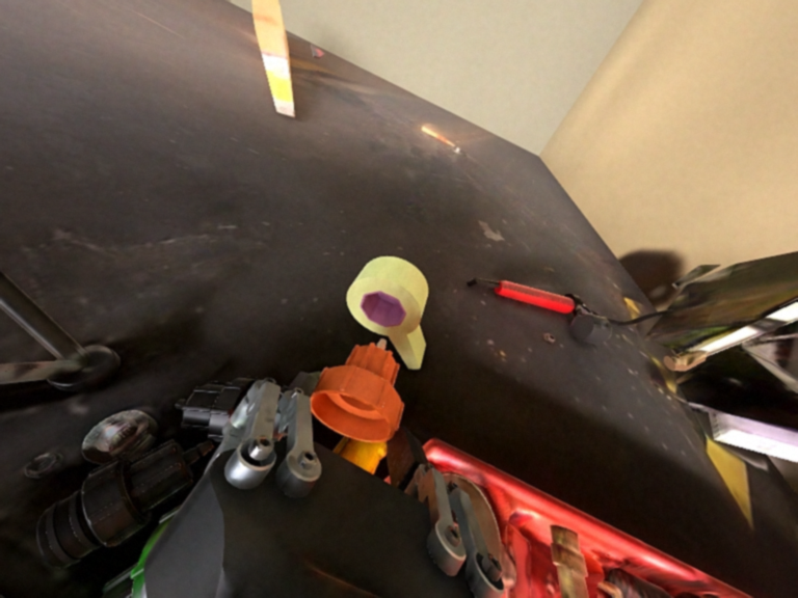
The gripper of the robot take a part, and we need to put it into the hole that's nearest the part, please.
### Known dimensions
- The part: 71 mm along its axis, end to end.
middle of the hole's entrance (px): [382, 310]
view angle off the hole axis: 47°
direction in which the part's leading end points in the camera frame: [0.26, -0.57, 0.78]
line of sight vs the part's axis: 50°
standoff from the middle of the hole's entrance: 29.3 mm
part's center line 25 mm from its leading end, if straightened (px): [373, 364]
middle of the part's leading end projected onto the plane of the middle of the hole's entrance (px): [393, 318]
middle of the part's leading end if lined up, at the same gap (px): [371, 332]
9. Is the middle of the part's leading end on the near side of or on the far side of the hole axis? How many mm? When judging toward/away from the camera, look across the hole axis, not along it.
4.5 mm to the far side
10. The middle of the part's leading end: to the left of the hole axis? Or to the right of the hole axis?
right
